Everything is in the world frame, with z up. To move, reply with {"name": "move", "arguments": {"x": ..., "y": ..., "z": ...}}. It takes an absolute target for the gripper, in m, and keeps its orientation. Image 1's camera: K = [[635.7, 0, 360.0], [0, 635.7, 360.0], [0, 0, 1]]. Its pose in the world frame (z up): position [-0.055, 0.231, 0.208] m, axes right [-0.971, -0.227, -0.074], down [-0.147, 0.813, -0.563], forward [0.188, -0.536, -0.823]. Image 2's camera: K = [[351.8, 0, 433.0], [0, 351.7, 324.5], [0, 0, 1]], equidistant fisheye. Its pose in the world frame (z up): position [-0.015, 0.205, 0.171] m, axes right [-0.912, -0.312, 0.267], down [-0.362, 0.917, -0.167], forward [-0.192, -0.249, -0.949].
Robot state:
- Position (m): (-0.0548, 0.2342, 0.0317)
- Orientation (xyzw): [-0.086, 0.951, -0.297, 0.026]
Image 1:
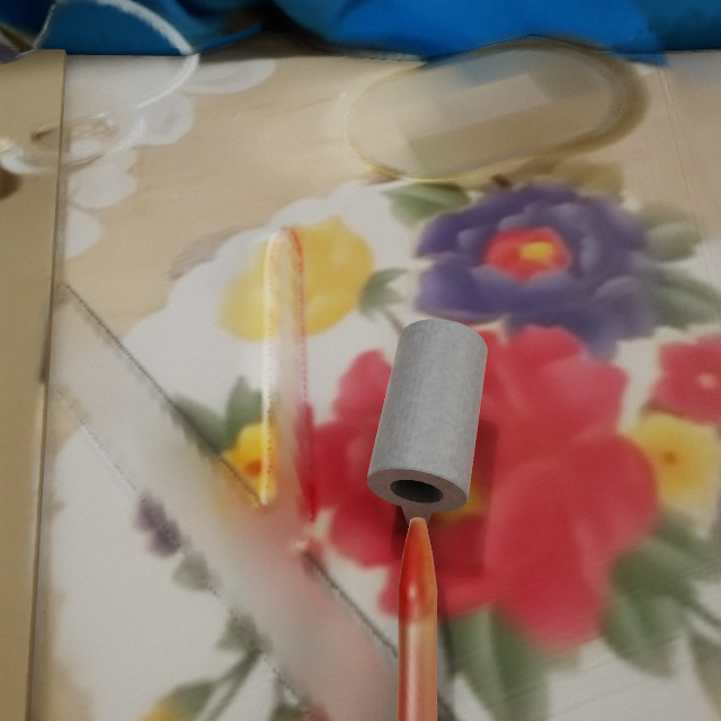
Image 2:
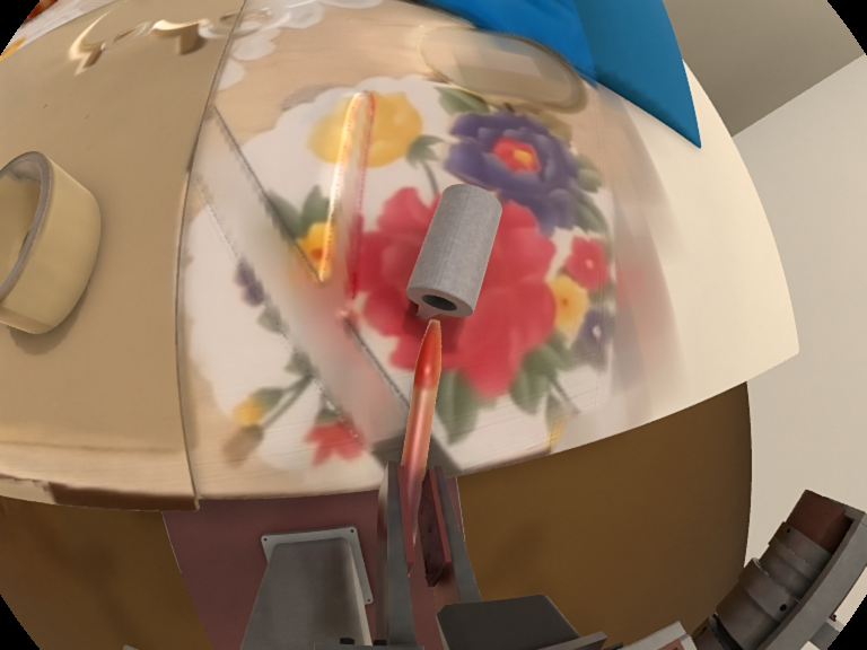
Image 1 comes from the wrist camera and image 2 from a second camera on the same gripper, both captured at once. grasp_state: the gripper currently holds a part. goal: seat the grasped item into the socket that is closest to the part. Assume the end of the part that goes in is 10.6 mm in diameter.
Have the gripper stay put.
{"name": "move", "arguments": {"x": -0.0548, "y": 0.2342, "z": 0.0317}}
